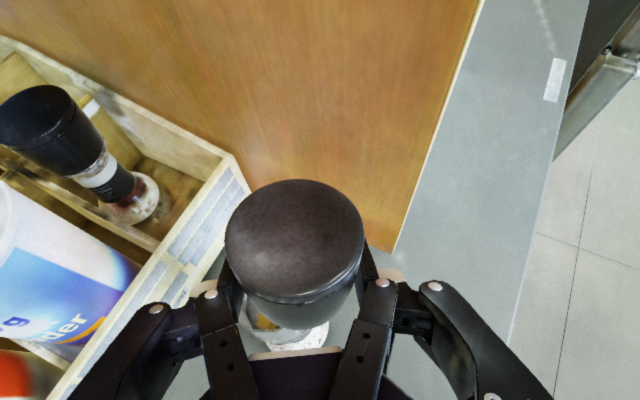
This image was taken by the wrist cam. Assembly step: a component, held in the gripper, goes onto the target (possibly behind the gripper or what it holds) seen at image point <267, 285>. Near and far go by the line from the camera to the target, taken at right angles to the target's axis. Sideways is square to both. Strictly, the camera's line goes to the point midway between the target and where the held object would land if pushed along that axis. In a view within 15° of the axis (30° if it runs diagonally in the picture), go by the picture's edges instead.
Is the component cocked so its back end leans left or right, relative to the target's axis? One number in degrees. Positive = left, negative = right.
-7.7
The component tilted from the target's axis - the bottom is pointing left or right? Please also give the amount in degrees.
Left, 7.7°
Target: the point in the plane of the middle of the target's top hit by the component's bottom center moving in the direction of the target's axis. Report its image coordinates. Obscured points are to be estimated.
(302, 285)
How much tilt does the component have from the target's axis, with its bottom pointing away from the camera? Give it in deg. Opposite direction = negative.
-7.4
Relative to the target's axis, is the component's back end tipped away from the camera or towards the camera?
Away
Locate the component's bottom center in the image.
(301, 281)
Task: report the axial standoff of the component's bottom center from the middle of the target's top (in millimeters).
6.7 mm
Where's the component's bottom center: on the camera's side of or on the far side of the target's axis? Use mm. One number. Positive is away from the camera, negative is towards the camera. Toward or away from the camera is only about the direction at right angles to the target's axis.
-10.5
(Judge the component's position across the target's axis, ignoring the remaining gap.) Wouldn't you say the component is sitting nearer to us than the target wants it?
Yes
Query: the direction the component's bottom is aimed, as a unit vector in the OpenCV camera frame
[0.02, 0.62, 0.78]
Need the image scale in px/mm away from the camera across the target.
1.7
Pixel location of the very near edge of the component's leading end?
(327, 322)
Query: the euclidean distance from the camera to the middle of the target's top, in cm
19.8 cm
